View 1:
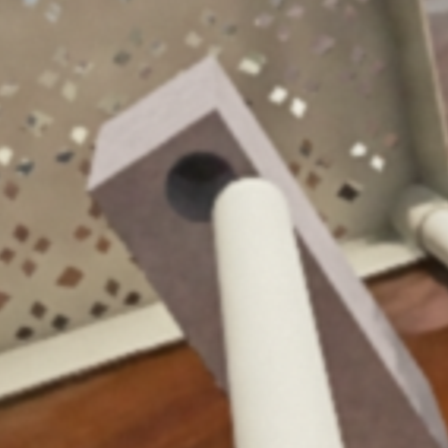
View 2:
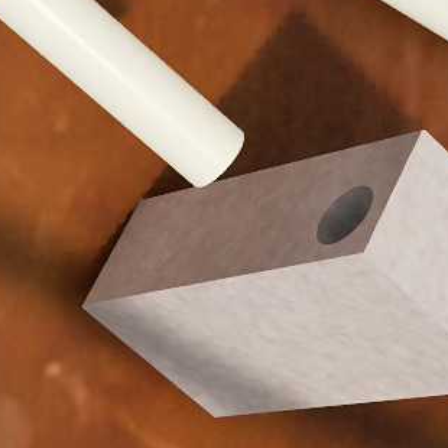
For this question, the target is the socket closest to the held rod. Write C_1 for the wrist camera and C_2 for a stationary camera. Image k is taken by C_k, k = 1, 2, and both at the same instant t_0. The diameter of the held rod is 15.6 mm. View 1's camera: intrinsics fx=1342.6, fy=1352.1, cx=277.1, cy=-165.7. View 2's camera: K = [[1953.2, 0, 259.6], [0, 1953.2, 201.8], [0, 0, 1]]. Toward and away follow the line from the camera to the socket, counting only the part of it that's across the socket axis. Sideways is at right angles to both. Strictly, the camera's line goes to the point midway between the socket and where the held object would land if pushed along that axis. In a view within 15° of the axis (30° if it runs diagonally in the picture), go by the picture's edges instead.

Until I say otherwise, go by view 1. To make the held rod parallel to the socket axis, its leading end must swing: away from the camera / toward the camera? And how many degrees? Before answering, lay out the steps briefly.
If it were straight, the held rod would be seen about 20° from end-on
It's seen about 25° from end-on
Its back end leans 25 - 20 = 5° away from the camera, so its leading end points toward the camera
Final answer: 5° away

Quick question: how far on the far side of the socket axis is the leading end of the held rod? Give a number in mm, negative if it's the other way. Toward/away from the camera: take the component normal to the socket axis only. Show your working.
View 1: leading end at (250, 213), socket at (201, 187)
View 2: leading end at (219, 159), socket at (344, 215)
Let g be the gap along the axis, d the offset away from view 1's camera, and s the offset to the right in view 1
s ≈ 10.2 mm
In view 1 it looks 5.7 mm out along the axis: 0.32 g + 0.95 d - 0.05 s = 5.7
In view 2 it looks 27.9 mm out along the axis: 0.89 g + 0.46 d - 0.04 s = 27.9
Solving: g = 34.4 mm, d = -5.1 mm
Final answer: -5.1

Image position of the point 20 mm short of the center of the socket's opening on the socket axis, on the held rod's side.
(202, 218)

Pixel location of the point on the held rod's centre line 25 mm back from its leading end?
(259, 271)

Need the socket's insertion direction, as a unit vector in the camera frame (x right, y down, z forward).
[-0.07, -0.07, 1.00]

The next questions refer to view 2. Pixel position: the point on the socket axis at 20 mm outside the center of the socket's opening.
(286, 160)

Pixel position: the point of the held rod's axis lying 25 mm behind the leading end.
(134, 85)

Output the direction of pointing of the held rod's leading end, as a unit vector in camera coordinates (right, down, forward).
[0.71, 0.61, 0.35]

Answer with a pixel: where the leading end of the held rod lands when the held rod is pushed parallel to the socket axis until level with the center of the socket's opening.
(324, 255)

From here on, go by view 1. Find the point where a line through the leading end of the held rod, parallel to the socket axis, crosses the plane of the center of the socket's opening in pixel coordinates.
(243, 160)

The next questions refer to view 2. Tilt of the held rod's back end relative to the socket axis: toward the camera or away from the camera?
Away

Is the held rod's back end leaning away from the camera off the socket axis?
Yes
